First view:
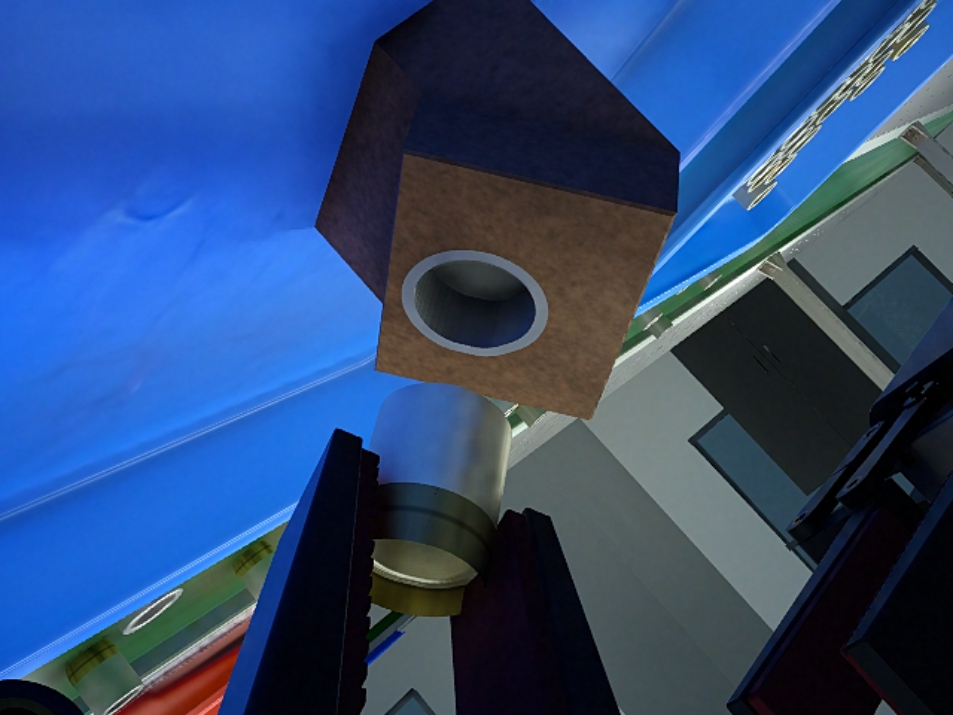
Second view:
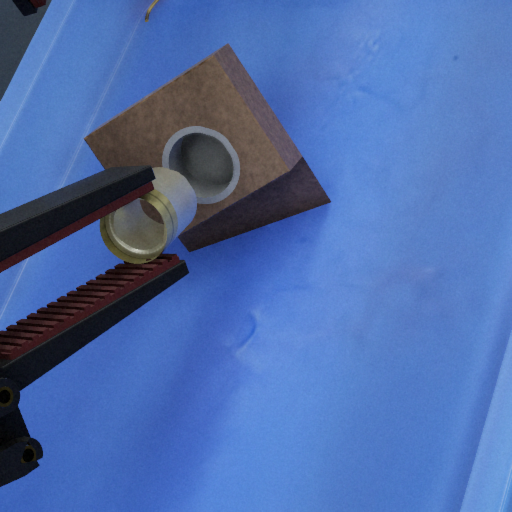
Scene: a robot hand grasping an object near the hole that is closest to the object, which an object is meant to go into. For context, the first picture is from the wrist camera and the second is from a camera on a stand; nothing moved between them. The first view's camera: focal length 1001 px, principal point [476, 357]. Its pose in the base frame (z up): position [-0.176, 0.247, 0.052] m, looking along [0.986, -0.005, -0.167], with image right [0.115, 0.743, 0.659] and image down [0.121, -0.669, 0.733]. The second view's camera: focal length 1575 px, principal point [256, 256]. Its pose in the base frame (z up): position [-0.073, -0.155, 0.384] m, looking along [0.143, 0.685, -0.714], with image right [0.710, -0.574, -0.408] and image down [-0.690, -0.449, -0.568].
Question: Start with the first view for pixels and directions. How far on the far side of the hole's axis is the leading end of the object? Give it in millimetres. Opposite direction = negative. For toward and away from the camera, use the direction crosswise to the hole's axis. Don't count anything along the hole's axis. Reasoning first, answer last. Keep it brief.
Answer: The first view: leading end at [445, 425], hole at [474, 306]
The second view: leading end at [164, 199], hole at [200, 165]
Let g be the gap along the axis, d the offset away from the first view's camera, and s the offset to the right in the first view
s ≈ -0.2 mm
In the first view it looks 21.1 mm out along the axis: 0.72 g + 0.69 d = 21.1
In the second view it looks 16.8 mm out along the axis: 0.44 g - 0.88 d - 0.2 s = 16.8
Solving: g = 32.2 mm, d = -3.0 mm
=> -3.0
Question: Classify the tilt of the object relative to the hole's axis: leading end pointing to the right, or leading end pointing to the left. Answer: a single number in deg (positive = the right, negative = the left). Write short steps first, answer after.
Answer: Leading end at [445, 425]
30 mm back along its center line: [410, 580]
If it were straight, that would be at [409, 579]
The difference has a component of 1.3 px to the right
At about 6.57 px/mm, that's 1.3 / 6.57 = 0.2 mm
Its back end leans asin(0.2 / 30) = 0° that way
=> 0
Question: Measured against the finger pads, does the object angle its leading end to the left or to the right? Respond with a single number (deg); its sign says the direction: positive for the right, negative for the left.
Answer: -1
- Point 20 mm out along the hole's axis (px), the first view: [456, 383]
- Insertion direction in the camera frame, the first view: [0.16, -0.74, 0.65]
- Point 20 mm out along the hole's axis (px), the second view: [182, 183]
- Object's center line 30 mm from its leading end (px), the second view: [133, 230]
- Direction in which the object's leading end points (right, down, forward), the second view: [0.28, -0.36, 0.89]
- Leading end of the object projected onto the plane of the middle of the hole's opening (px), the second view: [194, 169]
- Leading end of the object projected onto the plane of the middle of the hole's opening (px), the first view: [475, 295]
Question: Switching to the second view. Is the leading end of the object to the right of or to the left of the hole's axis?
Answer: Left
